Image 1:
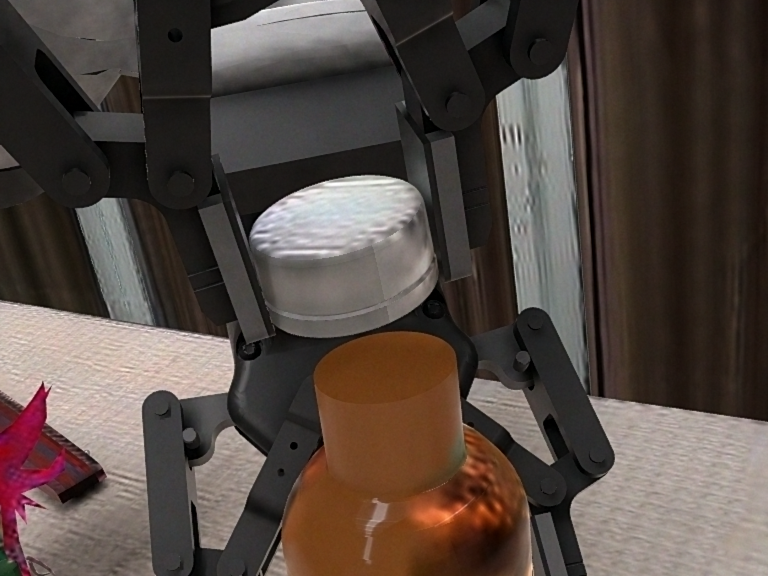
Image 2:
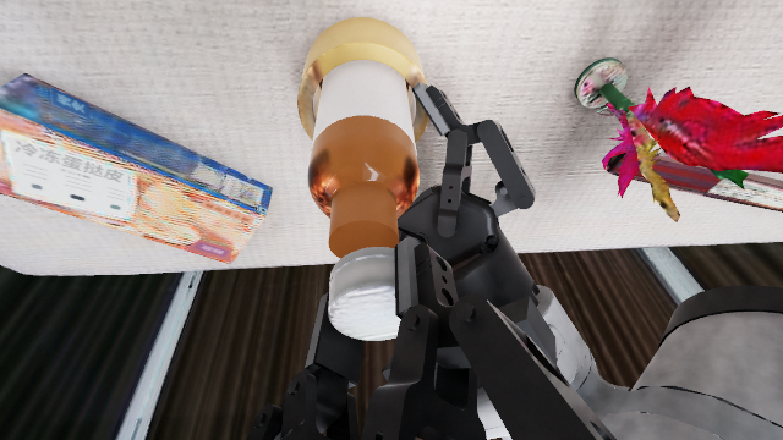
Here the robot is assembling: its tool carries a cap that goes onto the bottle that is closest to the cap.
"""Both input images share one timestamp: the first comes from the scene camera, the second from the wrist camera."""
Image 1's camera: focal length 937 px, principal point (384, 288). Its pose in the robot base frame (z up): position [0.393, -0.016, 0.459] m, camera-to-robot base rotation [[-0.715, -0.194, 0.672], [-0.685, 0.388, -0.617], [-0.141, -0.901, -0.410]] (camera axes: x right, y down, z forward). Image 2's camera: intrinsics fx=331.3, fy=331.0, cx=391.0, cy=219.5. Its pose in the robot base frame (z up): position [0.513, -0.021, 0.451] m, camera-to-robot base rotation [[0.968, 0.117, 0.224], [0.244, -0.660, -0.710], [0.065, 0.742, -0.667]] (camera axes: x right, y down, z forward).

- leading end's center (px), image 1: (351, 287)
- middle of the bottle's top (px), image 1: (384, 365)
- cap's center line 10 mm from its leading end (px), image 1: (341, 249)
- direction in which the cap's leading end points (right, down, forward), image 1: [0.20, 0.84, 0.50]
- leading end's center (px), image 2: (376, 278)
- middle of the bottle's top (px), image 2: (364, 243)
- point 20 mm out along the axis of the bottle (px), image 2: (364, 279)
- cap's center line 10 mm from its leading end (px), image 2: (377, 297)
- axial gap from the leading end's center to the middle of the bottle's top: 20 mm
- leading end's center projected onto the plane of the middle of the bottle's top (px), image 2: (375, 243)
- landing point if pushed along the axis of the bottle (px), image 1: (364, 362)
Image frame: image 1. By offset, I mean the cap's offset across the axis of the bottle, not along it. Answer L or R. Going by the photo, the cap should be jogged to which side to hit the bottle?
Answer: R
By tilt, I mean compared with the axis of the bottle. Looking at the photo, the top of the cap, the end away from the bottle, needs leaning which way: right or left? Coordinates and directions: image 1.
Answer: right
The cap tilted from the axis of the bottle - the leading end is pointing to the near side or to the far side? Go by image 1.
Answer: far side
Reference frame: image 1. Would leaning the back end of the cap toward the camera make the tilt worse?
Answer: Yes
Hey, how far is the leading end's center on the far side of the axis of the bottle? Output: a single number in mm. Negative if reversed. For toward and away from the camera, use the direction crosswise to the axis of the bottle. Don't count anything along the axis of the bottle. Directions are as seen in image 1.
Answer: 3
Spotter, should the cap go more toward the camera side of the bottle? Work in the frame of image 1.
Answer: Yes
